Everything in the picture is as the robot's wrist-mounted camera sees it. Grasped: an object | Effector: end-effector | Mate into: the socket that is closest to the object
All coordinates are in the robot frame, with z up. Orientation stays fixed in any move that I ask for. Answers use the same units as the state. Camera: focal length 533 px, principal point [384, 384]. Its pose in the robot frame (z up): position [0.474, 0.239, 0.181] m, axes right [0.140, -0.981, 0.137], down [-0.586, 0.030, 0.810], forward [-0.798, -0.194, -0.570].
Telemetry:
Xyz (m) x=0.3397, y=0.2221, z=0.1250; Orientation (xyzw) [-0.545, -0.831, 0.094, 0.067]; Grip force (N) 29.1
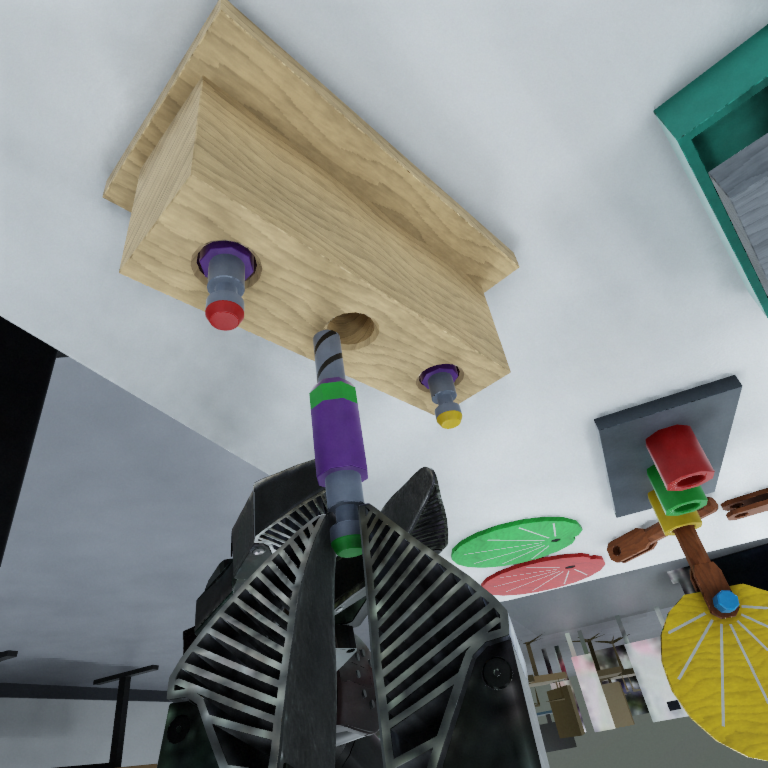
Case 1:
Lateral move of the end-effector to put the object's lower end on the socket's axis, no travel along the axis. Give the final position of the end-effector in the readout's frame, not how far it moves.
x=0.3378, y=0.2131, z=0.1250
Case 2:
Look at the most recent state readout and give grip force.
29.1 N
